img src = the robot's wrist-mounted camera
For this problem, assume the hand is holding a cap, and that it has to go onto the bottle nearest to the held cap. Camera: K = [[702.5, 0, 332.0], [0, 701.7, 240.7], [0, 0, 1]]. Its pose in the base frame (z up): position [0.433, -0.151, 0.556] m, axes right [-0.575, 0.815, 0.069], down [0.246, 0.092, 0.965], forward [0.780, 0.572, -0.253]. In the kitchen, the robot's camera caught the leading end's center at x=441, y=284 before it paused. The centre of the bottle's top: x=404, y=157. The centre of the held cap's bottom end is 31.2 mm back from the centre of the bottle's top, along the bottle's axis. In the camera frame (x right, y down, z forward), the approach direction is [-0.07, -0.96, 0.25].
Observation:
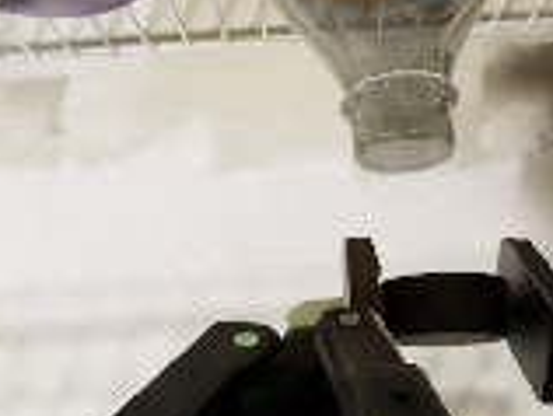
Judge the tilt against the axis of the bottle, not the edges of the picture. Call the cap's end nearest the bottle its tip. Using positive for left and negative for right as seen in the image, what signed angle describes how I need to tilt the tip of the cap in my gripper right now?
3°
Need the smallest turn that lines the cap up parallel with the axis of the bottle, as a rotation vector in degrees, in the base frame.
[-3, -2, 0]
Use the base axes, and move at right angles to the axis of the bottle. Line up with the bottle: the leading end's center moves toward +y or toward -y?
-y
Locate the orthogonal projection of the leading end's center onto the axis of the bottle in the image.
x=417, y=285
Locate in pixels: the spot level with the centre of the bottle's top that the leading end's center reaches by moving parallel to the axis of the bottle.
x=427, y=157
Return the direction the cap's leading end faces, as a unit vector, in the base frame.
[-0.04, 0.04, -1.00]
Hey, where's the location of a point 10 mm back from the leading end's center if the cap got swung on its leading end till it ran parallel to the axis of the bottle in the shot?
x=446, y=328
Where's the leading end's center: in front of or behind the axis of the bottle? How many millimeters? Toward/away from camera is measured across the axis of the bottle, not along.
Hard to tell from this view: somewhere between 7.0 mm in front and 4.0 mm behind. I'd look again from closer, or from another side.
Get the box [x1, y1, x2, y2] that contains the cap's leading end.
[375, 271, 508, 296]
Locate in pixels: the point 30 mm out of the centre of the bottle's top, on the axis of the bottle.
x=417, y=280
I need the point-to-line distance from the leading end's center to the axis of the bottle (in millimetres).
5.7
